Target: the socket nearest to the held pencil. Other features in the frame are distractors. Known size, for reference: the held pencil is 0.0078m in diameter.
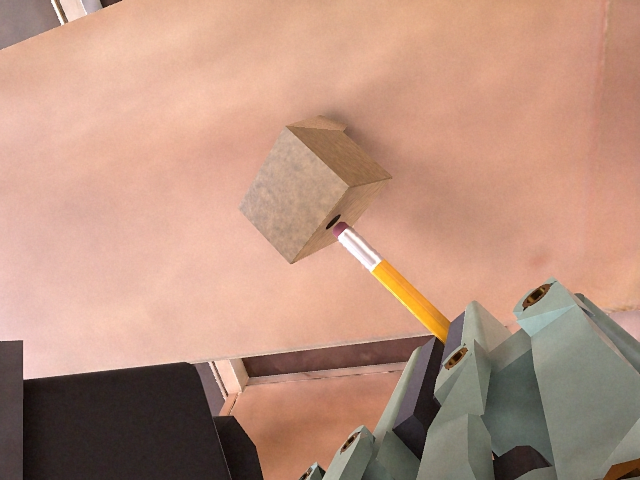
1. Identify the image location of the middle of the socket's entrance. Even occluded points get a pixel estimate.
(333, 222)
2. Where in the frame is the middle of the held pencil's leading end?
(336, 226)
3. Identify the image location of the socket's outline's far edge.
(334, 223)
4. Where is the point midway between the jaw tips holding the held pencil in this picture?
(466, 353)
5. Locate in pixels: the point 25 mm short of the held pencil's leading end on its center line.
(383, 271)
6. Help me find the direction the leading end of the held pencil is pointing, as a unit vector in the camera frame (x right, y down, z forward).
[-0.69, -0.69, 0.21]
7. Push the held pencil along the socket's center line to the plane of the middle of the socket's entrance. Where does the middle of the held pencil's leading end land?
(332, 221)
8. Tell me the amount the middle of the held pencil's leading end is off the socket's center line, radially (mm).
2
